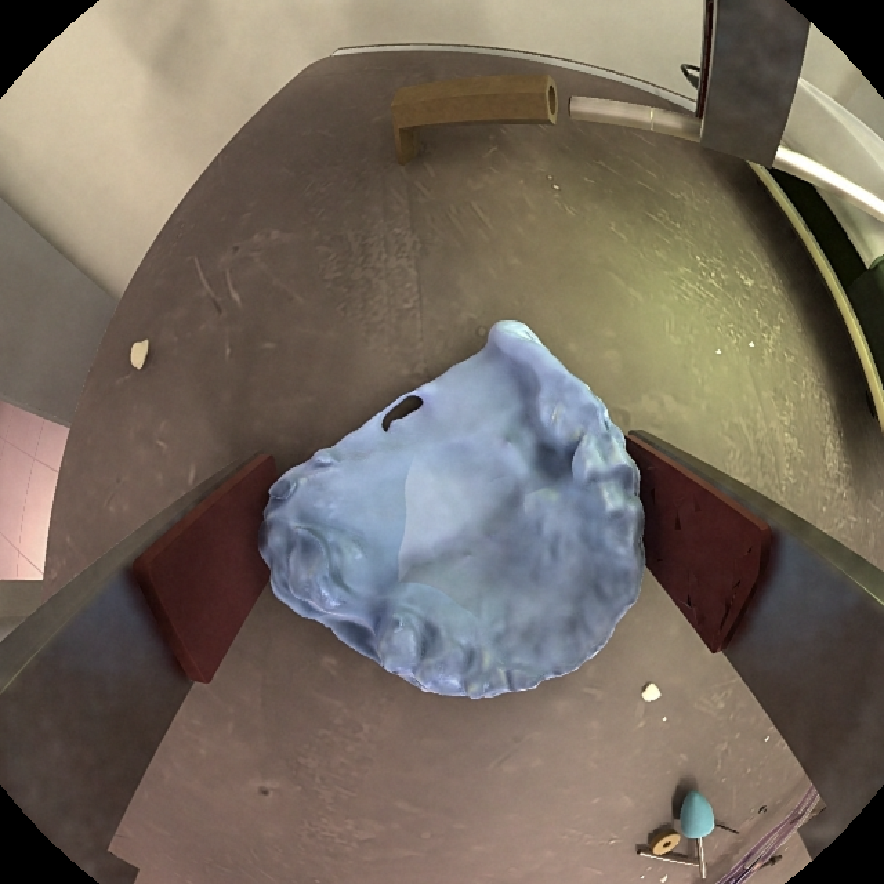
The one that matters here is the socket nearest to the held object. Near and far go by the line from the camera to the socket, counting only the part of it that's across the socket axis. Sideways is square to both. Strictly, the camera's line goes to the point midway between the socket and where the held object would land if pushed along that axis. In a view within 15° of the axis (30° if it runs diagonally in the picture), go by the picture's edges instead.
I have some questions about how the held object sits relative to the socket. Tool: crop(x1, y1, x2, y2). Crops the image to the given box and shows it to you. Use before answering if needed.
crop(530, 20, 670, 160)
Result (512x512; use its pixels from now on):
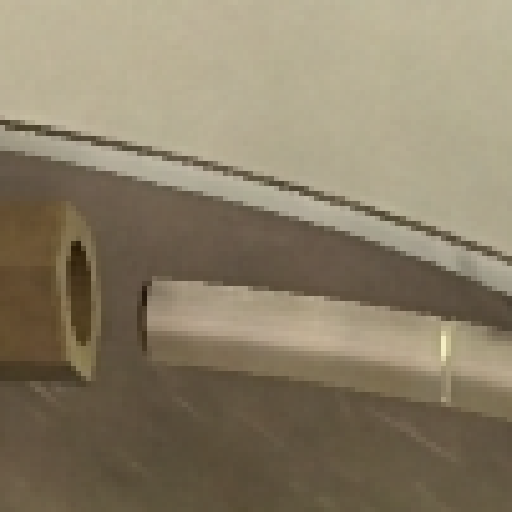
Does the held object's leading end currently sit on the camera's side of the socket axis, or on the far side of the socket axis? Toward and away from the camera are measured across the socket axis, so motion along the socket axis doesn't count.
Far side
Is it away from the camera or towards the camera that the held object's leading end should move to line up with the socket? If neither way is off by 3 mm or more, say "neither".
Towards
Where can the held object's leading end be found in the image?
[145, 319]
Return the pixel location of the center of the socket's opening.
[80, 293]
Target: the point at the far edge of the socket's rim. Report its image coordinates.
[92, 294]
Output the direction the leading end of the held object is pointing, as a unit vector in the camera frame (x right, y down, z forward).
[-0.90, -0.27, 0.34]
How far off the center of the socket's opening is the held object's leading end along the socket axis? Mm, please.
4 mm
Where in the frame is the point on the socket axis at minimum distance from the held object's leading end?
[131, 295]
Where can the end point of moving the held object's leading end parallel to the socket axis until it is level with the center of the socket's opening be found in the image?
[96, 317]
